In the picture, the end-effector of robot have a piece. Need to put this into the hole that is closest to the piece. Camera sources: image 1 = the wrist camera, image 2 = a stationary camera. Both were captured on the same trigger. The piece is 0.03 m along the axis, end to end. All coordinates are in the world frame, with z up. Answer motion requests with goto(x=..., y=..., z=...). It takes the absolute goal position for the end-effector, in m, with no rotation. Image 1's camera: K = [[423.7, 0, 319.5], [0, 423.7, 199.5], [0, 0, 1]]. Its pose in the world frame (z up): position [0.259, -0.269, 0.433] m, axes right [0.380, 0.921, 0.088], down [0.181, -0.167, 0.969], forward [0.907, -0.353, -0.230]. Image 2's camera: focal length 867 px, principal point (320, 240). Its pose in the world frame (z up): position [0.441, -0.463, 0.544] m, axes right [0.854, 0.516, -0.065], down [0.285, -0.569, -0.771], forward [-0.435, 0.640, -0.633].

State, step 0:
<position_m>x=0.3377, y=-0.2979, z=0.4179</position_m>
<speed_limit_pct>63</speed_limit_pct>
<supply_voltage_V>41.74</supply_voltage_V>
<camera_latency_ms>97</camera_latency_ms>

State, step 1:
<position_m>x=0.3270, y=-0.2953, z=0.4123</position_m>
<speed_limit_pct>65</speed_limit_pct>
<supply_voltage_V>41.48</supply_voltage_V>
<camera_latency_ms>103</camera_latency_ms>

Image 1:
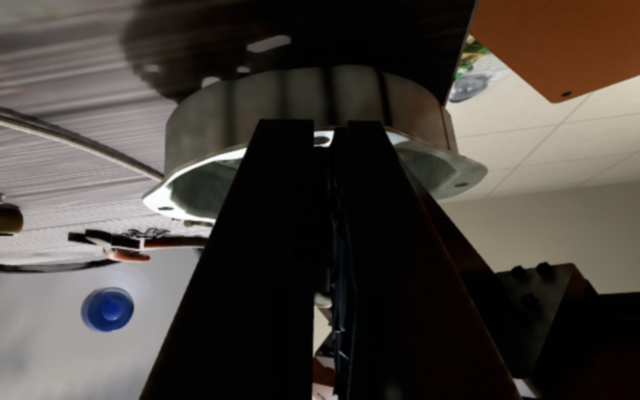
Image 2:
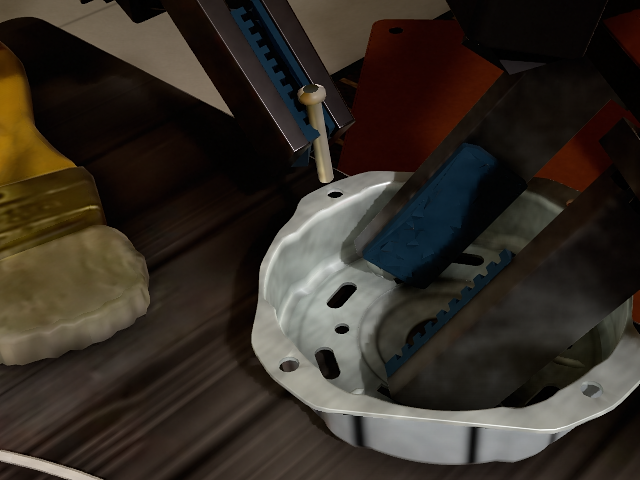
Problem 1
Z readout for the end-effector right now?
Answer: 0.4123 m
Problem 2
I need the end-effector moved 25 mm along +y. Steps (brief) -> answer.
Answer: Now at x=0.3270, y=-0.2953, z=0.4123
Move by x=0.0000, y=0.0250, z=0.0000
x: 0.3270 + 0.0000 = 0.3270
y: -0.2953 + 0.0250 = -0.2703
z: 0.4123 + 0.0000 = 0.4123
So: goto(x=0.3270, y=-0.2703, z=0.4123)
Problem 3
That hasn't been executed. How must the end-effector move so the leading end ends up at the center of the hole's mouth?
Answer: goto(x=0.3302, y=-0.2963, z=0.4094)
